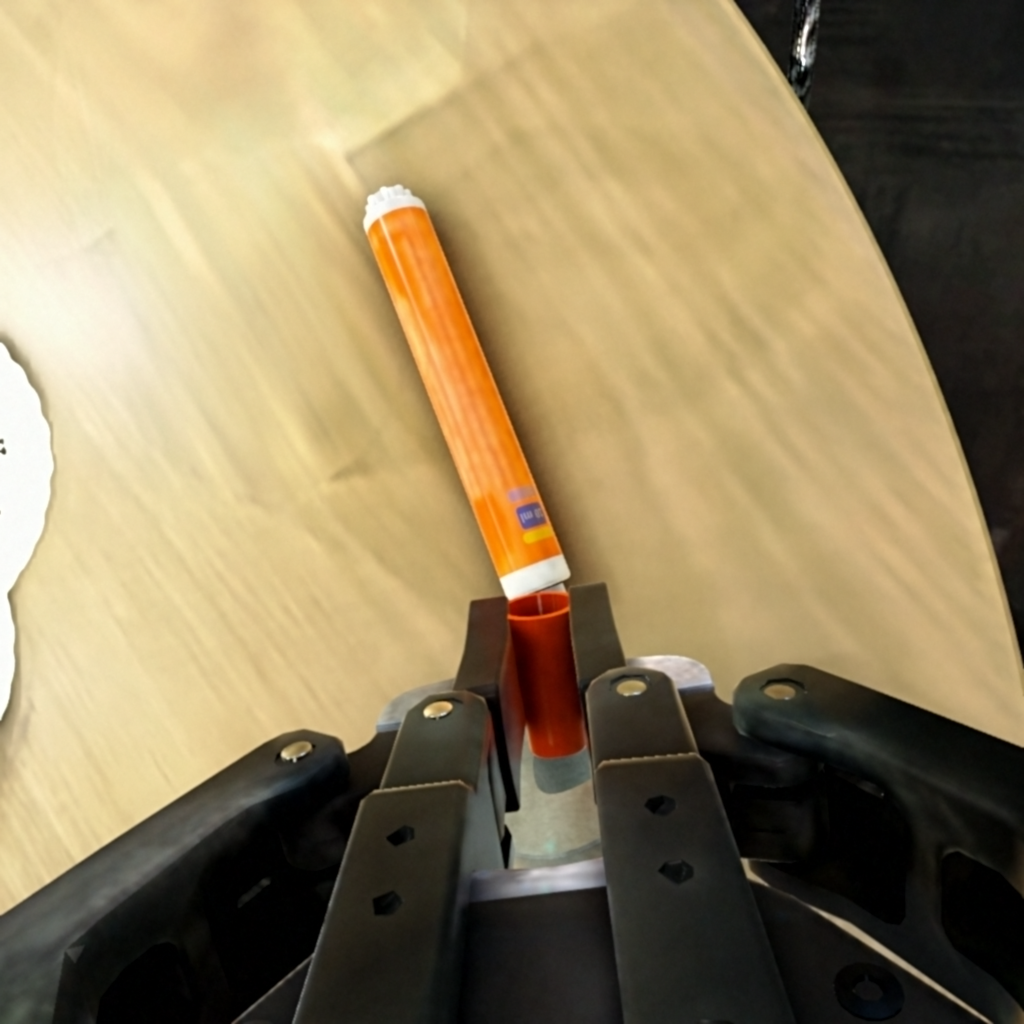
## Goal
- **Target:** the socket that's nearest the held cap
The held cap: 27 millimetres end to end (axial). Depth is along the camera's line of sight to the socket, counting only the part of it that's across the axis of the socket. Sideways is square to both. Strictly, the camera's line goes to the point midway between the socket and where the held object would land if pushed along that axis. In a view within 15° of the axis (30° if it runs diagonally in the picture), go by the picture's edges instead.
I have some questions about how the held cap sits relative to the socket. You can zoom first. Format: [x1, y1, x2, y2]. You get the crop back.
[350, 590, 630, 870]
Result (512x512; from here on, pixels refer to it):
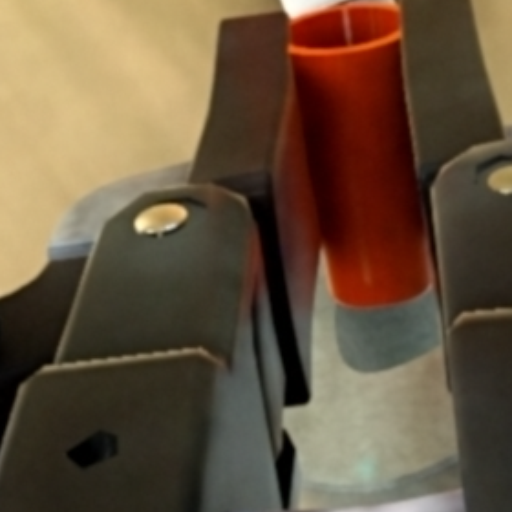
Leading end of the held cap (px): (381, 283)
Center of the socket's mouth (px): (400, 305)
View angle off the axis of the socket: 48 deg
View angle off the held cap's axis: 63 deg
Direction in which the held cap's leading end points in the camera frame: [0.15, 0.97, 0.20]
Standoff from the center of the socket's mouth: 5.3 mm
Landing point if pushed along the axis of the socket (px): (405, 316)
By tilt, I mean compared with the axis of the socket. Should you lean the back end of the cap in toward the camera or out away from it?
toward
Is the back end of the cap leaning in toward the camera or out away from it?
away
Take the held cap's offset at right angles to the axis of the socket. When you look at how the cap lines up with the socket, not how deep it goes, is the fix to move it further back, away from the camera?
Yes
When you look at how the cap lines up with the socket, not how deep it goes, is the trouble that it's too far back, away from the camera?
No
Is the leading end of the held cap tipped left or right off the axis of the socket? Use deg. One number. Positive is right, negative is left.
-25
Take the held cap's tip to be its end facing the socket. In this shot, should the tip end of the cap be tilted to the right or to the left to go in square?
It should be tilted to the right.
